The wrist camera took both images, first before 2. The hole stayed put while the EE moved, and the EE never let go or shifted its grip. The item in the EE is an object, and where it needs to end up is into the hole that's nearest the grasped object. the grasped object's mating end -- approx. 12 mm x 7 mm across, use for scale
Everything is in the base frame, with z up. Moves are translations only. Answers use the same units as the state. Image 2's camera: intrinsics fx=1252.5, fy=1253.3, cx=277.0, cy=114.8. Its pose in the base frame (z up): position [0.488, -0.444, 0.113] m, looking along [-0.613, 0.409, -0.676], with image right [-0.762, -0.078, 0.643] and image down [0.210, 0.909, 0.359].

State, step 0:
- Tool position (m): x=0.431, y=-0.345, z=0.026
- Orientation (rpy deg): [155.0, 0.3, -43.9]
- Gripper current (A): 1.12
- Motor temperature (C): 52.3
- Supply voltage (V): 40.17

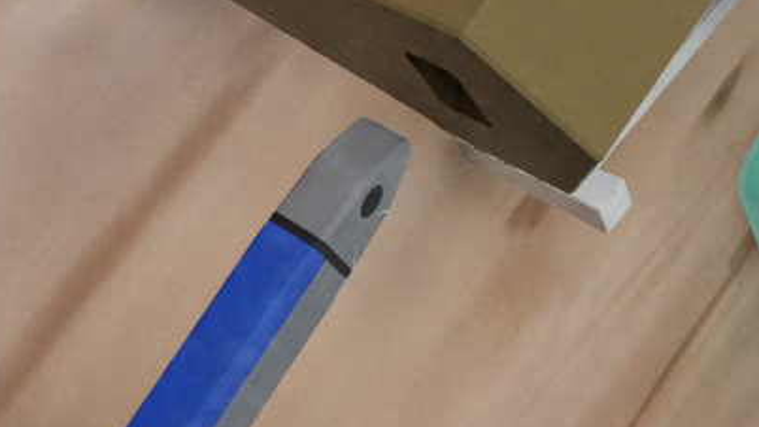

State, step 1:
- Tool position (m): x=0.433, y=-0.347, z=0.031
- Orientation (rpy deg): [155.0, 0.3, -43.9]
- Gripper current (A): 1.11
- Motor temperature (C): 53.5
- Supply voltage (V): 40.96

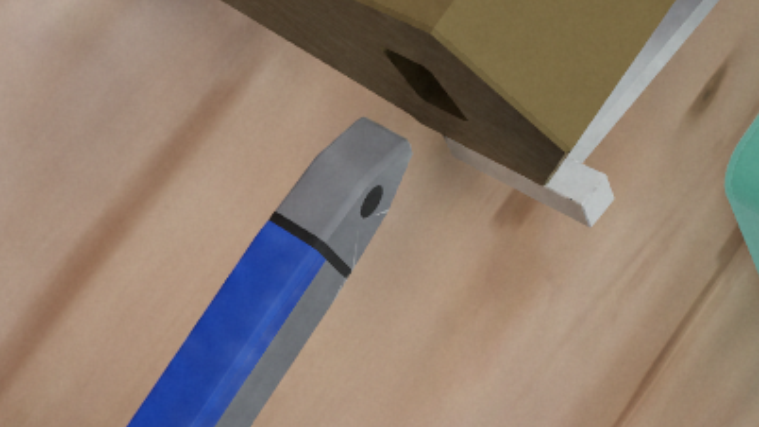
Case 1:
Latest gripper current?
1.11 A
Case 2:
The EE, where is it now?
x=0.433, y=-0.347, z=0.031
